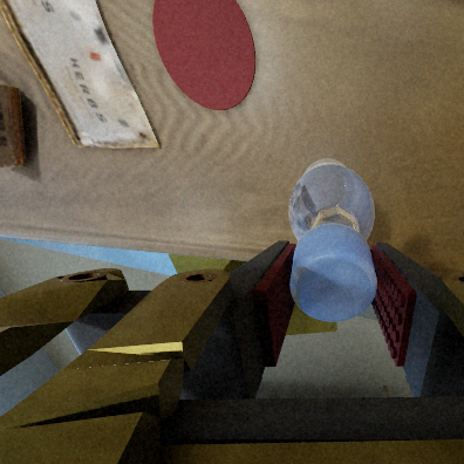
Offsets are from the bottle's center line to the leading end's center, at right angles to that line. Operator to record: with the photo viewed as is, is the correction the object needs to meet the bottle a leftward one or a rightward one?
Rightward
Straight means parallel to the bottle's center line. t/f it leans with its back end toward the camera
false
